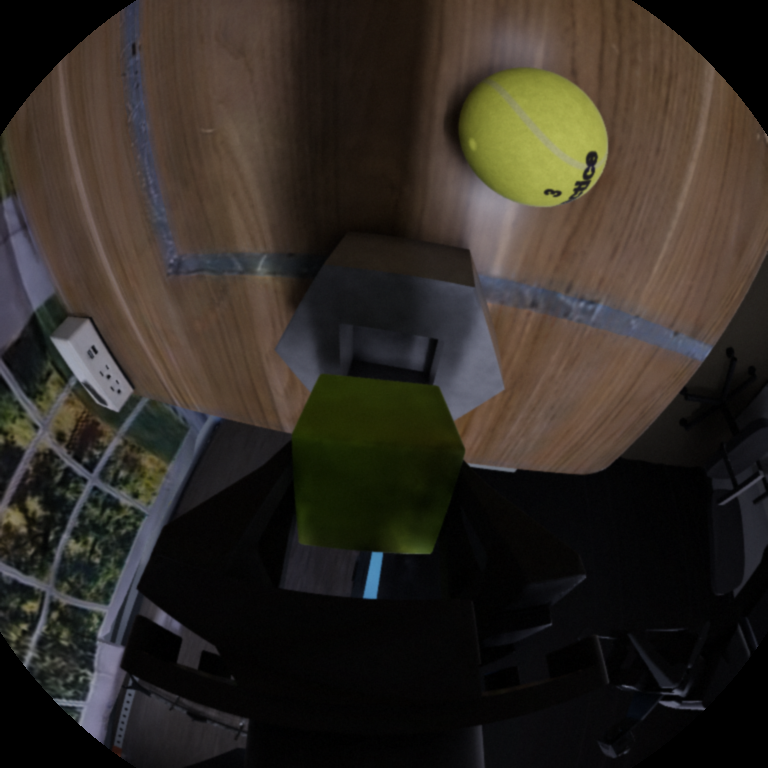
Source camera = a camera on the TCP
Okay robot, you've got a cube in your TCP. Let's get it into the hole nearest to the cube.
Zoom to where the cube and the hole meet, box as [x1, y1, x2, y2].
[220, 260, 540, 580]
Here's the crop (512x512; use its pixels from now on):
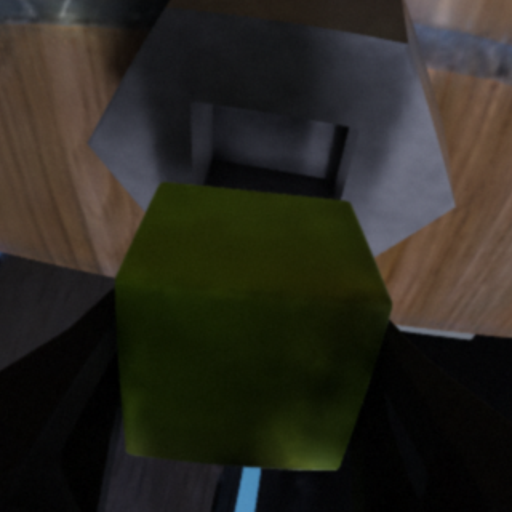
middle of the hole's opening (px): (267, 174)
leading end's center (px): (246, 273)
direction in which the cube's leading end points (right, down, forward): [-0.01, -0.39, 0.92]
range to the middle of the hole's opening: 18.8 cm
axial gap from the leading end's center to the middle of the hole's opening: 45.2 mm
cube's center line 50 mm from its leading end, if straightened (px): (212, 424)
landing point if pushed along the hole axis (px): (268, 172)
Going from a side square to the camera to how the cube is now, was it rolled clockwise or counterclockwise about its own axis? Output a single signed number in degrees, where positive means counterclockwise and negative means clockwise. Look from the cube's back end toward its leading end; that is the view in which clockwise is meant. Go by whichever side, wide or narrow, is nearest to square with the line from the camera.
-4
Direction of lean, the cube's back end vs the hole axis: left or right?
right
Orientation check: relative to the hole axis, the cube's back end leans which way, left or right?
right
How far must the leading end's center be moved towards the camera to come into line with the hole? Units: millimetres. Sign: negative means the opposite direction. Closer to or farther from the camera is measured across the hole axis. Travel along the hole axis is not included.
-1.0
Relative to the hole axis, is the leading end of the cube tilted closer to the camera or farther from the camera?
farther
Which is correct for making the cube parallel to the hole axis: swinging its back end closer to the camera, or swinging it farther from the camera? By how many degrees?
farther, 26 degrees
